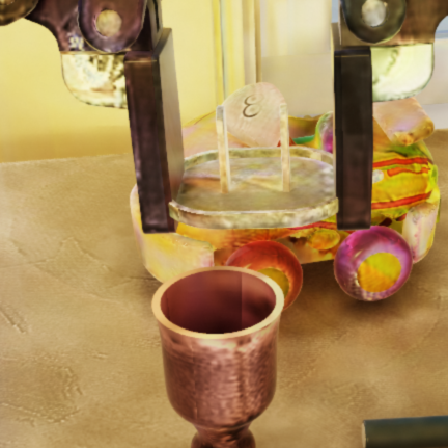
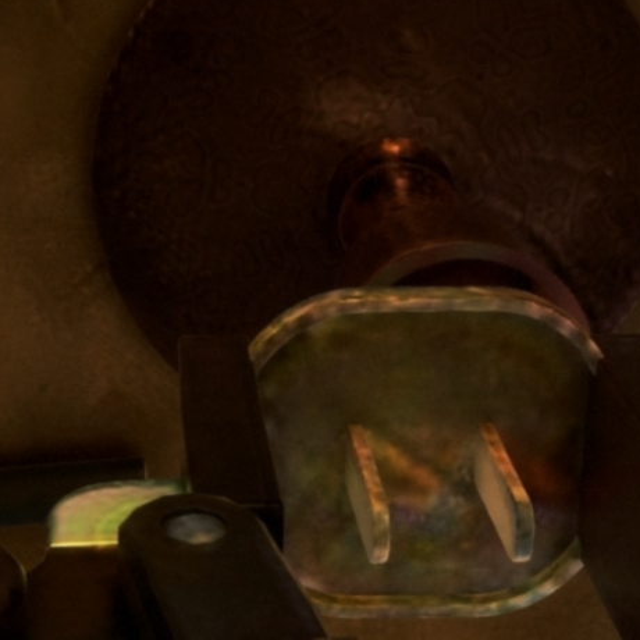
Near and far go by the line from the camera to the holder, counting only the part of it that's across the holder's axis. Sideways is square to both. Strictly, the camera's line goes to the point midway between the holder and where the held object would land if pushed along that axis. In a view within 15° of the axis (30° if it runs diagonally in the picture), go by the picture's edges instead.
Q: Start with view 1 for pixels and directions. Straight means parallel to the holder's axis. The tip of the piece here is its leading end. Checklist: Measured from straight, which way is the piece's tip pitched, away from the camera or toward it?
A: The tip is pitched 3° toward the camera.
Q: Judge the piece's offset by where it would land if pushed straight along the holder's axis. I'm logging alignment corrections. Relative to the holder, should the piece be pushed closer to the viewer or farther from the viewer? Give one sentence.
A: It should be pushed farther from the viewer.
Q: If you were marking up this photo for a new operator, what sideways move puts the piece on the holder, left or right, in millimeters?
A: Left, 9.0 mm
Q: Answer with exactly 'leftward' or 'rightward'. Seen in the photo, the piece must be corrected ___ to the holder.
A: leftward
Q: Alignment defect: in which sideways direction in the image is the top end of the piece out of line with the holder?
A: Left
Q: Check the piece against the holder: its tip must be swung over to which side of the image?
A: Left
